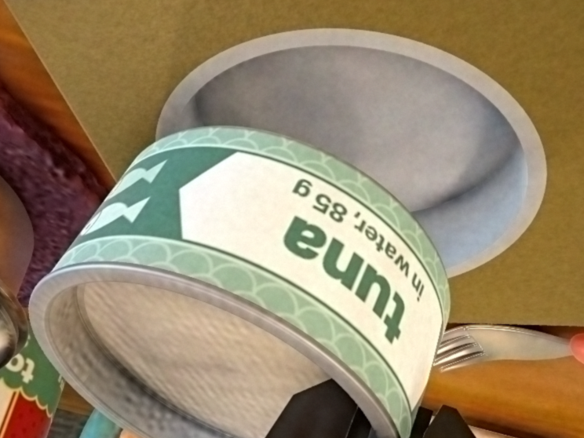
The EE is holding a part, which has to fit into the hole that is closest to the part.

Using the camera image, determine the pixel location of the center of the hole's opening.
(344,184)
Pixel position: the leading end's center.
(280,261)
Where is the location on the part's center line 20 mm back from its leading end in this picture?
(236,346)
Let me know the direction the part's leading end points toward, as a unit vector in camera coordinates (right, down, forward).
[0.38, -0.74, 0.56]
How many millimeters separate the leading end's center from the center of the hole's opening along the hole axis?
18.5 mm
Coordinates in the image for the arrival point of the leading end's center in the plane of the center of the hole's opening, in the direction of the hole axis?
(296,183)
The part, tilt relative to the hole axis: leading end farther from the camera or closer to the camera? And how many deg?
3 degrees farther
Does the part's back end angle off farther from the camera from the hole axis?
no
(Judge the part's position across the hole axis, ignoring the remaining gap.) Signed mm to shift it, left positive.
-9.3 mm
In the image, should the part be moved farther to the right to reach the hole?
Yes
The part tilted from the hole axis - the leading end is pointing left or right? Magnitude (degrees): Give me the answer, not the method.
13 degrees right
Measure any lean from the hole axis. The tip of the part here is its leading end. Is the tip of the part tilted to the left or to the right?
The tip is tilted to the right.
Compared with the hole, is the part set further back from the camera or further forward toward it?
Further back
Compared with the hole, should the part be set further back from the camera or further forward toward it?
Further forward
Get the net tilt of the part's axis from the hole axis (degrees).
14
